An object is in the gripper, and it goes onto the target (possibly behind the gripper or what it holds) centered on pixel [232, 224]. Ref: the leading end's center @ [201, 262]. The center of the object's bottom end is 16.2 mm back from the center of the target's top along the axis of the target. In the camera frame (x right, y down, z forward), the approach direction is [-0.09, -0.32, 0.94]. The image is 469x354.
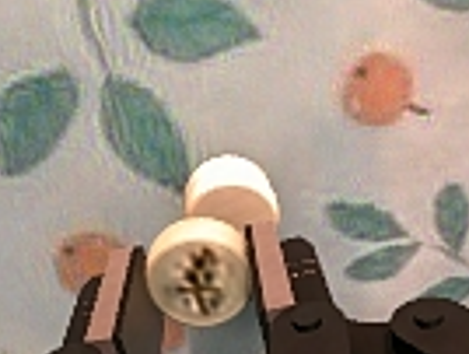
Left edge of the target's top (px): [184, 225]
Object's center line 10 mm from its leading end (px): [200, 284]
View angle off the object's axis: 29°
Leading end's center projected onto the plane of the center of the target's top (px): [202, 229]
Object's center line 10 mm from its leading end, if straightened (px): [200, 285]

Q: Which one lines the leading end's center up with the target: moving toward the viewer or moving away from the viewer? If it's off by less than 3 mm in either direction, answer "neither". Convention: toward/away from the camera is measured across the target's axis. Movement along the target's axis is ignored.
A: neither
